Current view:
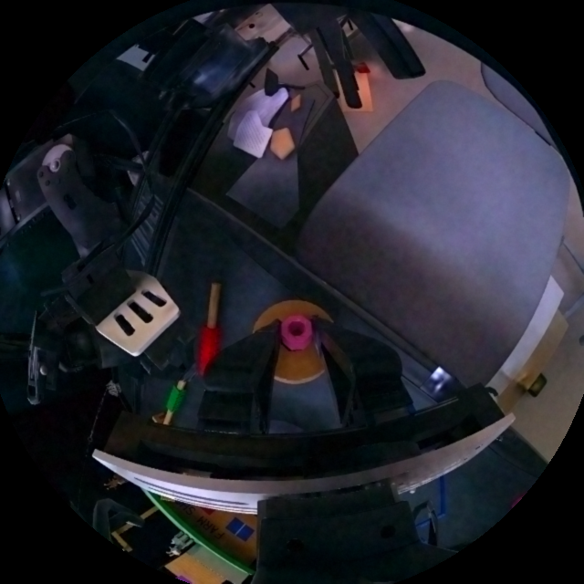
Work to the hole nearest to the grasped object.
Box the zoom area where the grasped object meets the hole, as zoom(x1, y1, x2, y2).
zoom(250, 290, 350, 390)
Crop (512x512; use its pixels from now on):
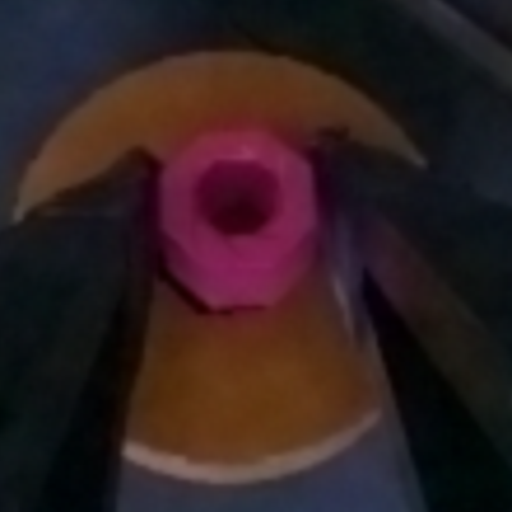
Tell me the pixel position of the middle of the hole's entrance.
[226, 242]
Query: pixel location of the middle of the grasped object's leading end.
[239, 241]
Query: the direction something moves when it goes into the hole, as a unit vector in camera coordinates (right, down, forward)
[0.03, 0.54, 0.84]
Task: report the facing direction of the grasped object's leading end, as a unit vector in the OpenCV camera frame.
[0.03, 0.62, 0.79]
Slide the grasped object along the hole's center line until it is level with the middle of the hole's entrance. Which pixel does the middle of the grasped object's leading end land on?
[239, 249]
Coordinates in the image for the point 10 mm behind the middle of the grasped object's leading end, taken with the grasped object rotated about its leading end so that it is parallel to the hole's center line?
[238, 213]
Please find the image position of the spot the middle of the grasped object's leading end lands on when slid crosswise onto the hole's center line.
[226, 234]
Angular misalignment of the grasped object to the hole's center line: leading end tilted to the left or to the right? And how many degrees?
right, 0.4°
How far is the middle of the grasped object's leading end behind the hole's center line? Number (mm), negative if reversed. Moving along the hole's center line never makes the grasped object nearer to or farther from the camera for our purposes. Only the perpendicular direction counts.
-1
